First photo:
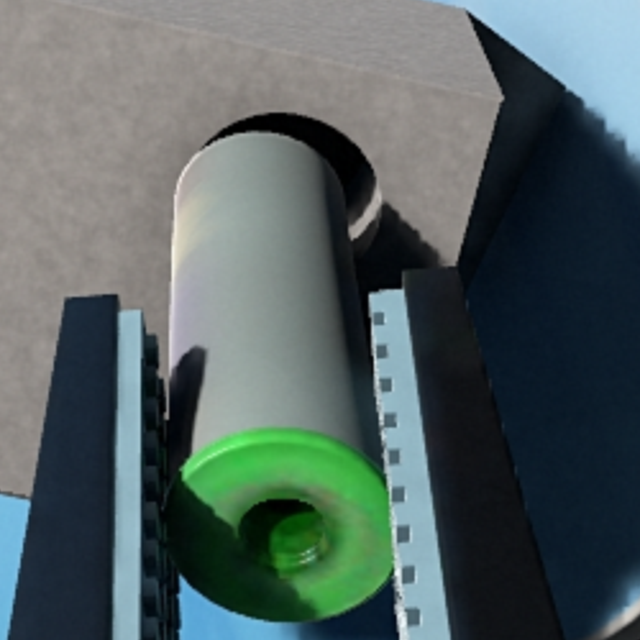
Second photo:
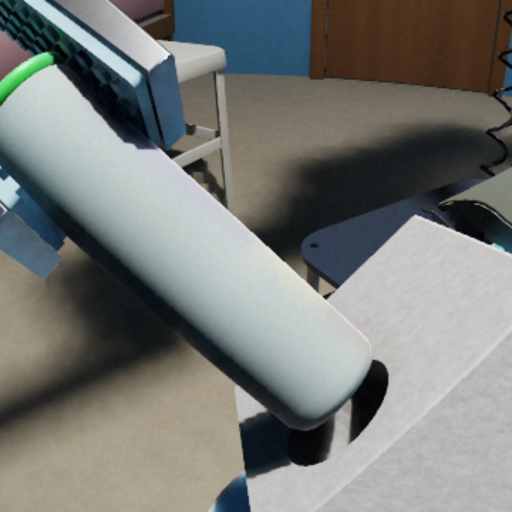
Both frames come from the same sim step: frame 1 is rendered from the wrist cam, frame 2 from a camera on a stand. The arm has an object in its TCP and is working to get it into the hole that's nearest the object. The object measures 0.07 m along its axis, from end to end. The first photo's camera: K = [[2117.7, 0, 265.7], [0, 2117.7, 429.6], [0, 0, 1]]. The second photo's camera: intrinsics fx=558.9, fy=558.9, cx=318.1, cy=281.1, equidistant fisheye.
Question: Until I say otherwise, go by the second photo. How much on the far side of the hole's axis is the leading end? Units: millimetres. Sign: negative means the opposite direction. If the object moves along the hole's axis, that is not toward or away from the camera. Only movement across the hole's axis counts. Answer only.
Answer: -1.5
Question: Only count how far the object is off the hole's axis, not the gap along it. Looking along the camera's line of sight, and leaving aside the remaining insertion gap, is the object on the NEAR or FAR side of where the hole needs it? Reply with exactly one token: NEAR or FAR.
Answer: NEAR
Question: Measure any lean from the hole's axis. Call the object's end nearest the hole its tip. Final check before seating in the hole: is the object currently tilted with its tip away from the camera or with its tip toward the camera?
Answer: It is tilted with its tip 8° toward the camera.
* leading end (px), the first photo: [259, 199]
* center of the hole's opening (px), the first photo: [282, 203]
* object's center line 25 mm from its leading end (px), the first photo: [264, 301]
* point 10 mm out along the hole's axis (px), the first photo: [283, 229]
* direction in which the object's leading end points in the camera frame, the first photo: [-0.02, -0.51, 0.86]
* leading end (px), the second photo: [335, 389]
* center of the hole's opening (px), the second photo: [335, 411]
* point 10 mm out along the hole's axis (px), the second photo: [294, 375]
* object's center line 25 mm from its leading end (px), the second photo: [218, 286]
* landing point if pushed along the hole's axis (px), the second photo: [349, 402]
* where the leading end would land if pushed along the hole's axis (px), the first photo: [259, 190]
